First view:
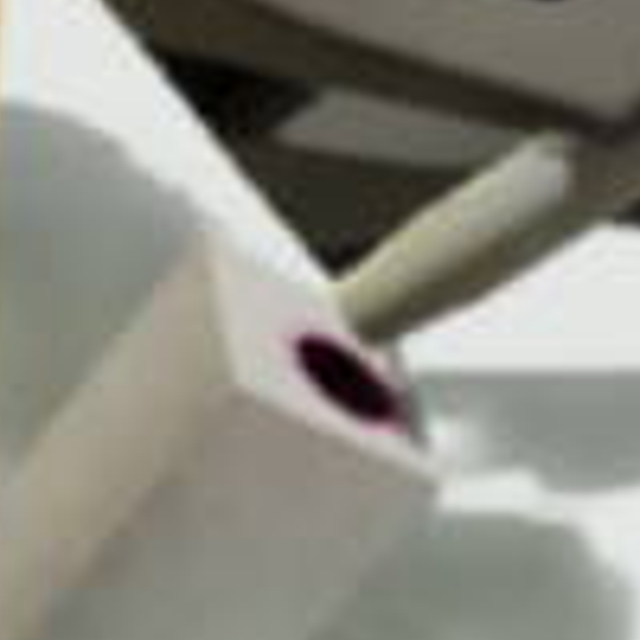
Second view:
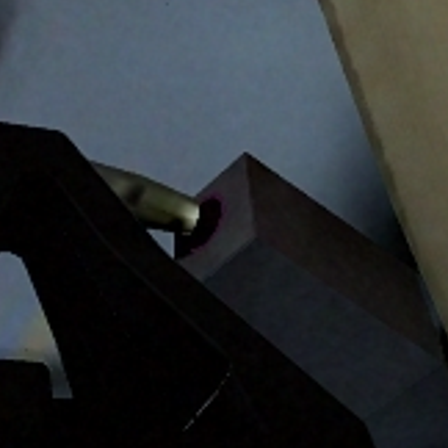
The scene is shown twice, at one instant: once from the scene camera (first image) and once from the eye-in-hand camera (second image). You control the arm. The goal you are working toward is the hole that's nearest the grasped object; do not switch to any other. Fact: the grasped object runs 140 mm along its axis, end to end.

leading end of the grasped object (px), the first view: (352,319)
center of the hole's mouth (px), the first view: (344,379)
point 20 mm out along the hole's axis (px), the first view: (489,210)
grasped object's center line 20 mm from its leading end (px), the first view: (550,194)
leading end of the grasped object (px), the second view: (193,216)
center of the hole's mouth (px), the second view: (203,222)
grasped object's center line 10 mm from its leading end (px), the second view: (142,201)
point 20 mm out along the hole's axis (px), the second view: (121,167)
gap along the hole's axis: 4.1 mm
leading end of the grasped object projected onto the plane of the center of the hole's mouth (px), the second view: (209,227)
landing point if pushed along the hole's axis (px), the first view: (324,352)
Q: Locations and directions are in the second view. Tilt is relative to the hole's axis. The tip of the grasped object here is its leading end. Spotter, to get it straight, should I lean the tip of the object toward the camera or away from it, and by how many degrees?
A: Away from the camera, 11°
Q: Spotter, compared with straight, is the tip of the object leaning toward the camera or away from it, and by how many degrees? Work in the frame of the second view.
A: Toward the camera, 11°
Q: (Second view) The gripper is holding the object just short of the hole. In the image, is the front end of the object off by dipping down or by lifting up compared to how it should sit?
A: up
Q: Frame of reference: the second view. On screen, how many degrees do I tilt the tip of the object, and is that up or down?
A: 17°, down
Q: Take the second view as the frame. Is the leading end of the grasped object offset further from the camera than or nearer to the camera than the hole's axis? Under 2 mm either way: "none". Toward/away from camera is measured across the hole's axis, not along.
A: nearer
